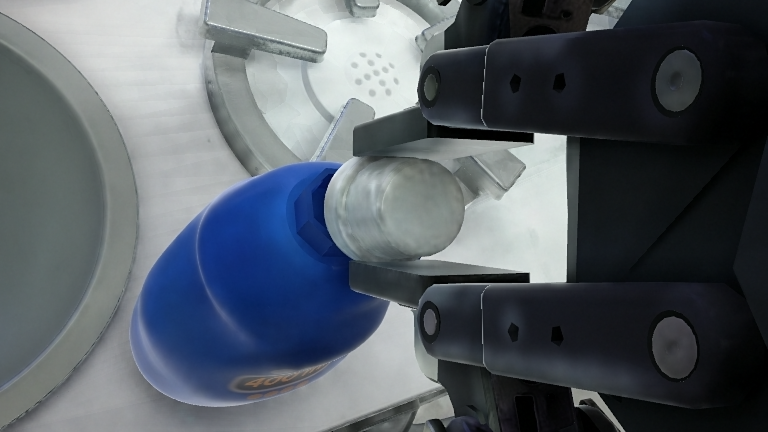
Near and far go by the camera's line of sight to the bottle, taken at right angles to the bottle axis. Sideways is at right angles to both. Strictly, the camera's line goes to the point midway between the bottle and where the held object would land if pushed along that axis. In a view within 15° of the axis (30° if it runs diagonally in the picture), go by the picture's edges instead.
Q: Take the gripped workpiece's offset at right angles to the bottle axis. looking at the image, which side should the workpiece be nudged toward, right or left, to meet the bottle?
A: left

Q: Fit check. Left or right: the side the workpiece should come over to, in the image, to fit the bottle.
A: Left

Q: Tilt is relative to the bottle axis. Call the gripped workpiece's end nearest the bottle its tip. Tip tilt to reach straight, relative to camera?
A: 16° toward the camera.

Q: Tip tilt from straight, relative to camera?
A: 16° away from the camera.

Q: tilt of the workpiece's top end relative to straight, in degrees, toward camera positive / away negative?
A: +16°

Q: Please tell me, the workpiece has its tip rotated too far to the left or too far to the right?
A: Too far to the left.

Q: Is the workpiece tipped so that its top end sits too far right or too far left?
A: right
